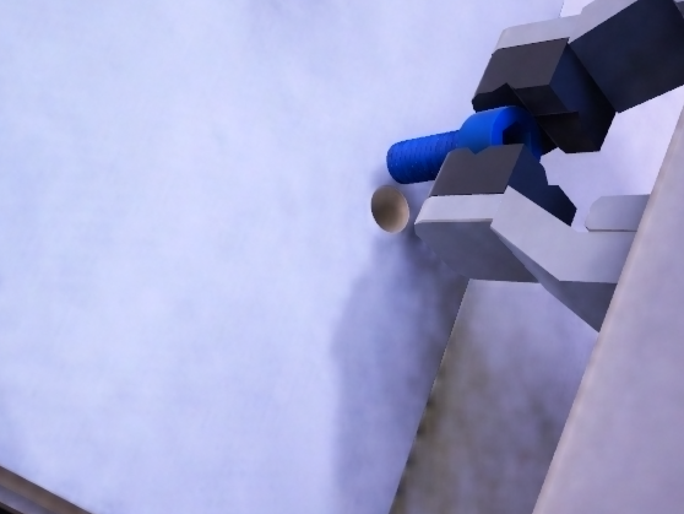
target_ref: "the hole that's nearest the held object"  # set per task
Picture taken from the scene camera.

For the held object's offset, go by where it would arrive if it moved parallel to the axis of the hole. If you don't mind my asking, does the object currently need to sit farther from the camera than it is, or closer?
closer
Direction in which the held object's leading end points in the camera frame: [-0.59, 0.03, 0.81]
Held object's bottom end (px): (402, 163)
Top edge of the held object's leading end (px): (396, 141)
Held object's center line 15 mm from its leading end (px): (461, 153)
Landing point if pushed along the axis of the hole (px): (386, 169)
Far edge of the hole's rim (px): (407, 202)
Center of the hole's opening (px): (390, 209)
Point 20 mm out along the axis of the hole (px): (462, 182)
